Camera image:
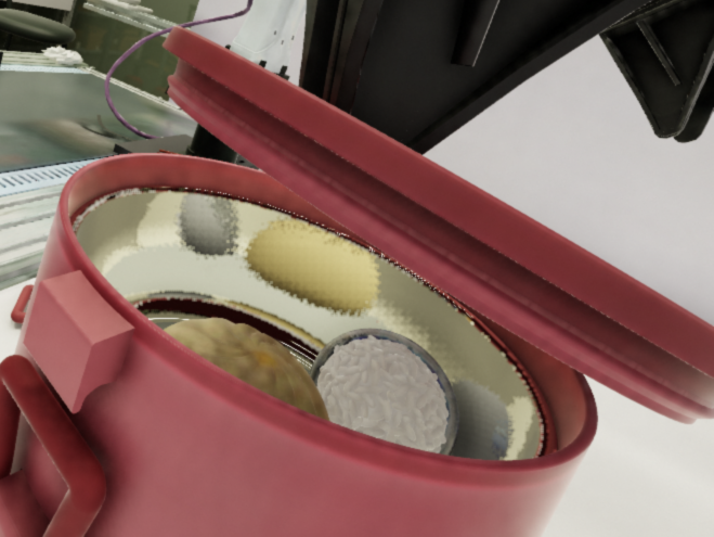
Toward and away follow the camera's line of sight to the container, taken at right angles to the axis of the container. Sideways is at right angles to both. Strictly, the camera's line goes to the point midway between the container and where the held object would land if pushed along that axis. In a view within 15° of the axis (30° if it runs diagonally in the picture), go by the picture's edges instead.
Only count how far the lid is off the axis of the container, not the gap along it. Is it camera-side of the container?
Yes.
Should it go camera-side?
No.
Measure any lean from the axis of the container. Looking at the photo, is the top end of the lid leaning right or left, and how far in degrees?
Right, 10°
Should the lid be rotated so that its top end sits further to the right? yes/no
no
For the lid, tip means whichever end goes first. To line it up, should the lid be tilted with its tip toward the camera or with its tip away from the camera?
Tilt it 11° with its tip away from the camera.
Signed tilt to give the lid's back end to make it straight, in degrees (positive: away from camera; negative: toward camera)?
-11°
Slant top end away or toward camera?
toward
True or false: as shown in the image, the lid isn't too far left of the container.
True
